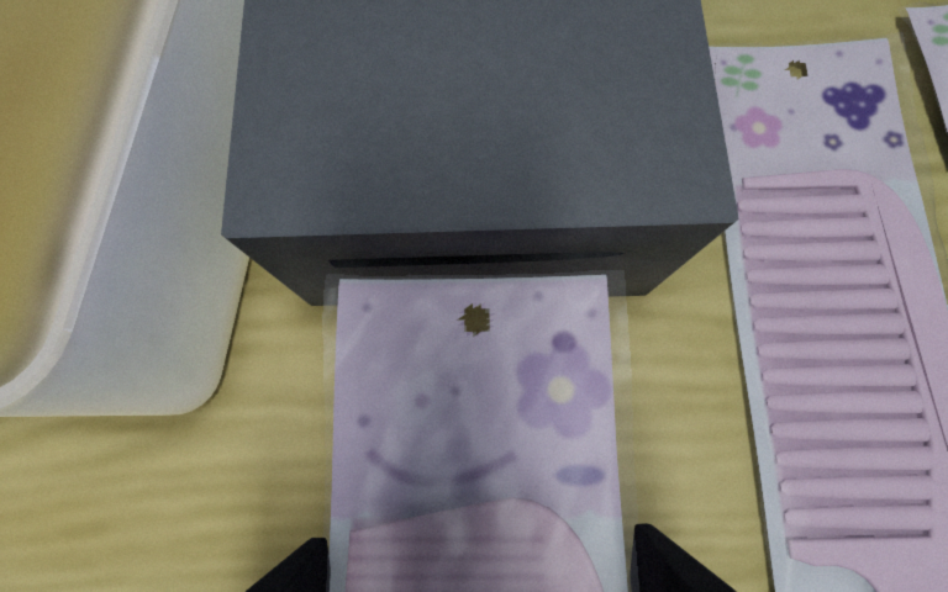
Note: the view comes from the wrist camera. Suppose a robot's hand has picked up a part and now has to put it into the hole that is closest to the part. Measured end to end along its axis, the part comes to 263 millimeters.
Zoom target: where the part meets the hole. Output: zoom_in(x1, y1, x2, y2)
zoom_in(160, 62, 690, 592)
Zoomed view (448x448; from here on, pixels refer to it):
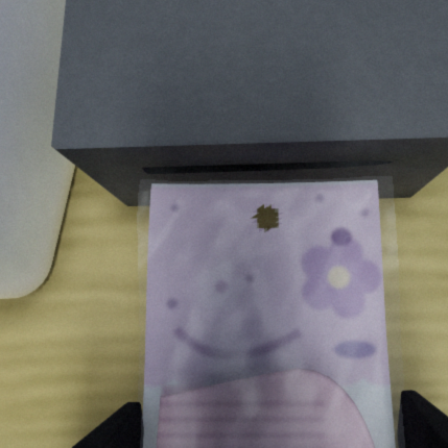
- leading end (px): (266, 177)
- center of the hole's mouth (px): (267, 167)
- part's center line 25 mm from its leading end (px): (269, 275)
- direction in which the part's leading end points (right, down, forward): [-0.03, -0.97, 0.22]
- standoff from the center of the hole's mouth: 4 mm
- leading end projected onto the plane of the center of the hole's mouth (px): (265, 164)
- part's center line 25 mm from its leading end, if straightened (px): (269, 275)
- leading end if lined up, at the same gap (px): (268, 180)
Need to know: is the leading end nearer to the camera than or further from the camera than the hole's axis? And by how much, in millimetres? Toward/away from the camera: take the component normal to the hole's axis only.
nearer, 3 mm
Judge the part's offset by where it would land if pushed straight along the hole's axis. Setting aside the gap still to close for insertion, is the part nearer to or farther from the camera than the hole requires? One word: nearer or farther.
nearer
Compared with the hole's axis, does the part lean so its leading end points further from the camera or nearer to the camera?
nearer
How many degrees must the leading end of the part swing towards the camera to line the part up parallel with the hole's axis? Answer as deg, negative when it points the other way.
-2
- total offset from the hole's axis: 3 mm
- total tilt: 2 deg
